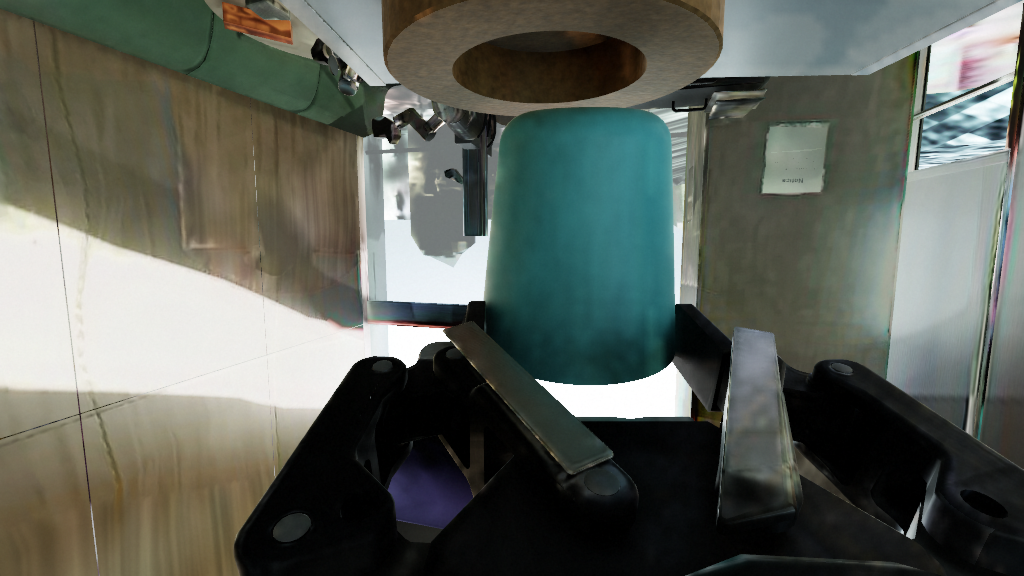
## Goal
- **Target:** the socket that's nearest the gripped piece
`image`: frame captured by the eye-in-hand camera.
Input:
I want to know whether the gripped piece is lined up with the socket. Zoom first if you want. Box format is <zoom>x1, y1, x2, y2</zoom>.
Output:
<zoom>280, 0, 830, 550</zoom>
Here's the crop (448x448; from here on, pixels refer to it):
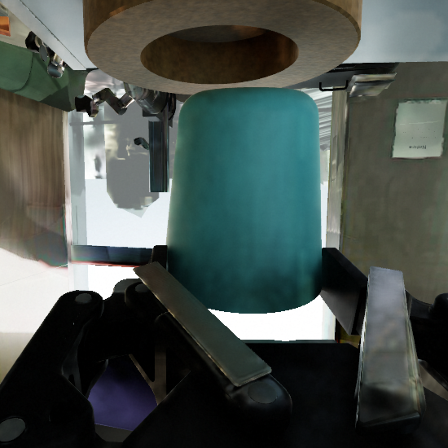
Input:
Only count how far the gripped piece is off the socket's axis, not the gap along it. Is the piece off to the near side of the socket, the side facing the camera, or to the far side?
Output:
near
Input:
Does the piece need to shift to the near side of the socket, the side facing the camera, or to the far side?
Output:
far
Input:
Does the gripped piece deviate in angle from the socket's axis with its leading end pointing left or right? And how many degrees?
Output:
1.3° right
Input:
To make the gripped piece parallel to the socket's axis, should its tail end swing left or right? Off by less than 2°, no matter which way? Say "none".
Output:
none
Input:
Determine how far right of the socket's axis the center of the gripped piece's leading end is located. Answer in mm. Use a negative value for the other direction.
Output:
13
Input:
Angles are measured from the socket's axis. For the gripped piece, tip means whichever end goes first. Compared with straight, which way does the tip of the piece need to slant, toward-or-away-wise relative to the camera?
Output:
Away from the camera
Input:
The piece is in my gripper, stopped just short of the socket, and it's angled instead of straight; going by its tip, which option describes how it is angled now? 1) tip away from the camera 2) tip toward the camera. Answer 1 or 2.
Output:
2
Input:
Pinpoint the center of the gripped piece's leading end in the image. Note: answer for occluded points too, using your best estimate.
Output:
(248, 91)
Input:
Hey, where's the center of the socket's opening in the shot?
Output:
(218, 60)
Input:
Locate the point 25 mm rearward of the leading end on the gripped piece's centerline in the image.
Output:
(245, 152)
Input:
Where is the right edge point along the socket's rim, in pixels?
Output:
(297, 57)
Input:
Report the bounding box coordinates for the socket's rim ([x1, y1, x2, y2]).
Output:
[140, 25, 298, 84]
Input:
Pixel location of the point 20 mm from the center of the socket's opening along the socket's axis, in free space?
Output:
(217, 108)
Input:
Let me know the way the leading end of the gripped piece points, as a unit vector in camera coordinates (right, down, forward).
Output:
[0.00, -0.96, -0.28]
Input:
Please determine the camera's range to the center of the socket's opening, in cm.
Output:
17.3 cm
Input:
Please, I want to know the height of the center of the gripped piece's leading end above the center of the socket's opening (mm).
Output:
14
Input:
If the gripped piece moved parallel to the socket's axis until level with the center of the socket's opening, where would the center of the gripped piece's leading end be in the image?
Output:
(248, 56)
